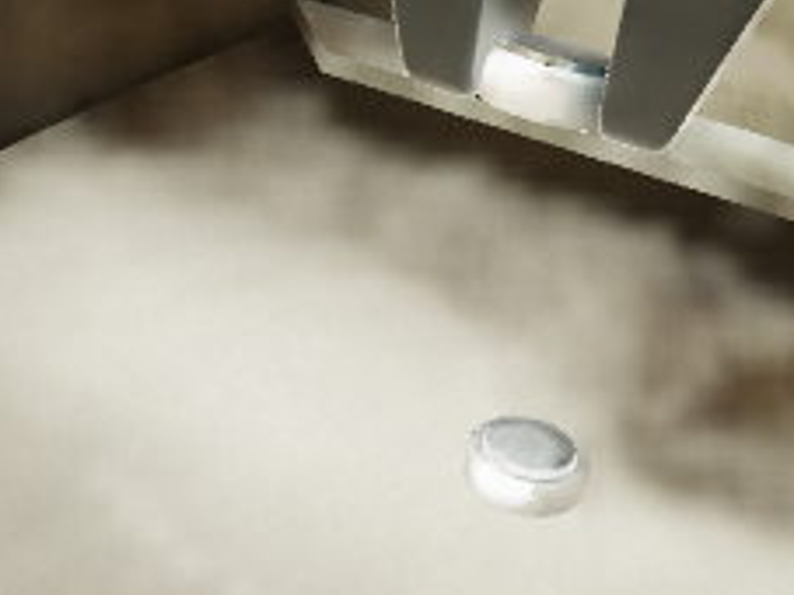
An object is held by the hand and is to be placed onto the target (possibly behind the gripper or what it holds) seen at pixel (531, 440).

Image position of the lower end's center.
[548, 108]

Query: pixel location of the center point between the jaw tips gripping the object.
[528, 108]

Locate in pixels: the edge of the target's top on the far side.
[537, 408]

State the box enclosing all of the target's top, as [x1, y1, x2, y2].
[472, 406, 590, 476]

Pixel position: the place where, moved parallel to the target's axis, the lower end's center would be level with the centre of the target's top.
[469, 469]

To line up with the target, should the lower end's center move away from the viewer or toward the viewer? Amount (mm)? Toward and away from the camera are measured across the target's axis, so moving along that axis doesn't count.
5.0 mm away

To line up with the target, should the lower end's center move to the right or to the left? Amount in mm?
3.8 mm right

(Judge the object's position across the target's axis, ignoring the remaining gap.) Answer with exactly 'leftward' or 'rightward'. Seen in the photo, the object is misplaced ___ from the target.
leftward
